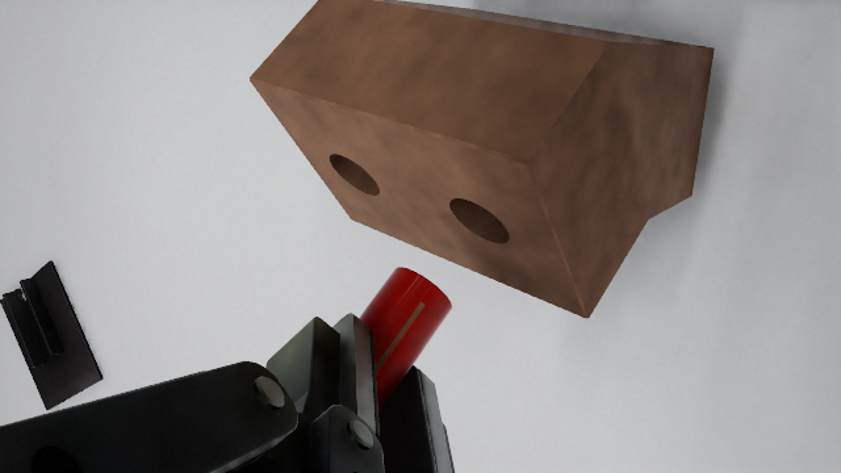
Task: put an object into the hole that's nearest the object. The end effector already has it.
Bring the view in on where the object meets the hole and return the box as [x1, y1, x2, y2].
[300, 150, 540, 390]
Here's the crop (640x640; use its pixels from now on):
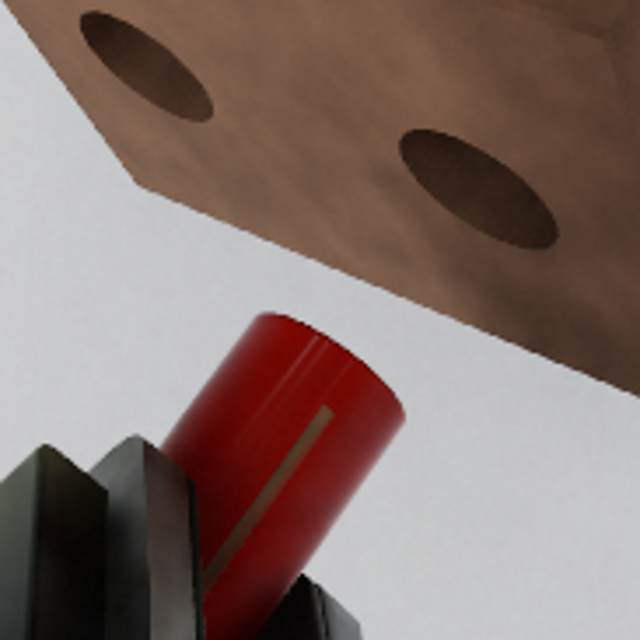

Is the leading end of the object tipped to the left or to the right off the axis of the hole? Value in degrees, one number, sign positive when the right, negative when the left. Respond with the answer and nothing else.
1

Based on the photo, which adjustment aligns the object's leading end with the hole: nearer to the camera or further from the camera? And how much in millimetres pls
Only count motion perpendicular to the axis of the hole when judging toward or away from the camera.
3 mm further

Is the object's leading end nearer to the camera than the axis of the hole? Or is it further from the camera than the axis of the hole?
nearer

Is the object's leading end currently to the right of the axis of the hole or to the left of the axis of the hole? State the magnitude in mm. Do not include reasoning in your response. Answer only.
2 mm left

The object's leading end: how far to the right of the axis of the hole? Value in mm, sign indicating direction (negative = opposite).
-2
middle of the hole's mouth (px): [478, 190]
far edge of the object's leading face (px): [317, 388]
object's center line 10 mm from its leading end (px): [262, 463]
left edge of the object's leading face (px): [255, 314]
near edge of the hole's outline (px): [499, 160]
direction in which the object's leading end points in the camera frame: [0.56, -0.76, 0.32]
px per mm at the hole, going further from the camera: 4.2

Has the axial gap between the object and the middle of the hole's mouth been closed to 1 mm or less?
no
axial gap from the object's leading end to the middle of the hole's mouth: 22 mm
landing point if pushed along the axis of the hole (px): [470, 169]
